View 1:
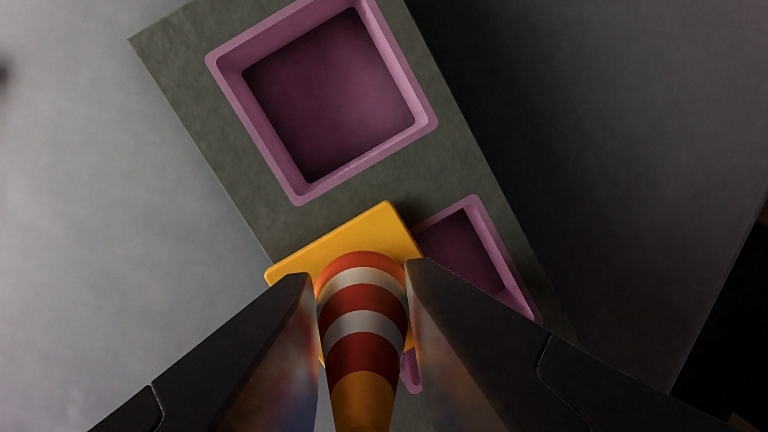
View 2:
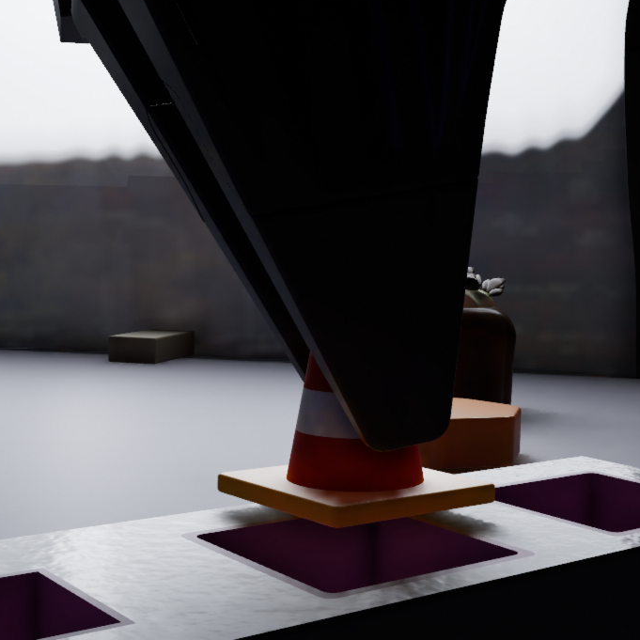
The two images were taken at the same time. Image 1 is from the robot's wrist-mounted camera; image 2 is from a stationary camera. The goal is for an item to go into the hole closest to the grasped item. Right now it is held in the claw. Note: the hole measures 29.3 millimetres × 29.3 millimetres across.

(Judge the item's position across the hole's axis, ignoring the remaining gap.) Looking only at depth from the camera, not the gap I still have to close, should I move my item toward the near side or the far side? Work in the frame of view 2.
Toward the near side.
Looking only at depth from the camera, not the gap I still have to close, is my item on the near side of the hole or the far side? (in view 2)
It's on the far side.
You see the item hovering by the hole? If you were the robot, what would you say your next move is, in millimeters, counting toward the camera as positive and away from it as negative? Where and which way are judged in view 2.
+16.4 mm
